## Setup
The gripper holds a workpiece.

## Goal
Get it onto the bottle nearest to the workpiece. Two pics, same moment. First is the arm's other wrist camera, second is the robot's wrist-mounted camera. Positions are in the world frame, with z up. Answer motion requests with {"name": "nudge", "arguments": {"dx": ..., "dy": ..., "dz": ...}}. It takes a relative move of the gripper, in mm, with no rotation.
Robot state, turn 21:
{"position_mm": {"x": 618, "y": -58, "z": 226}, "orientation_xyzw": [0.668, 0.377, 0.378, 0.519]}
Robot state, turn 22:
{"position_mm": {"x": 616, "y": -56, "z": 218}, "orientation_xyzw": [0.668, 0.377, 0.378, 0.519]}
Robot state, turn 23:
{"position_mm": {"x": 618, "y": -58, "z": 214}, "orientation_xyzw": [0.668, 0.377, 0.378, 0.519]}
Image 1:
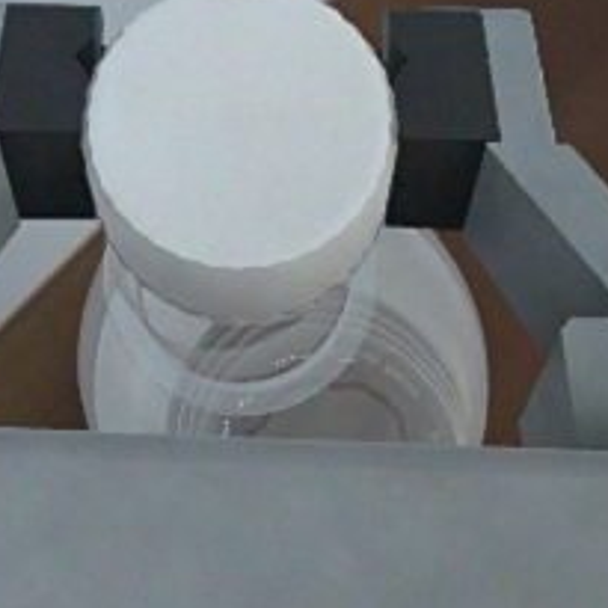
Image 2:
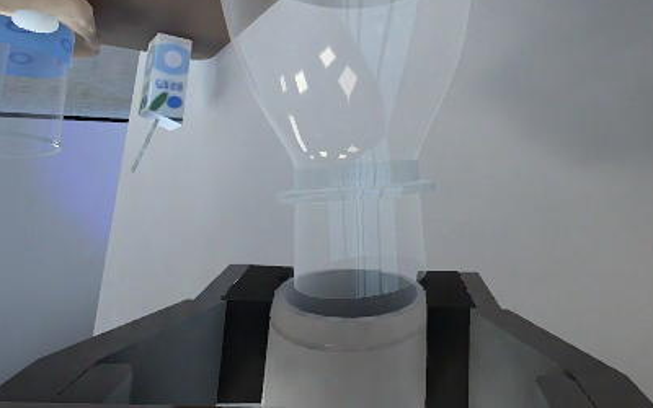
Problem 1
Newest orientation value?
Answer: [0.668, 0.377, 0.378, 0.519]
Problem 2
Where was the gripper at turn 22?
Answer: {"x": 616, "y": -56, "z": 218}
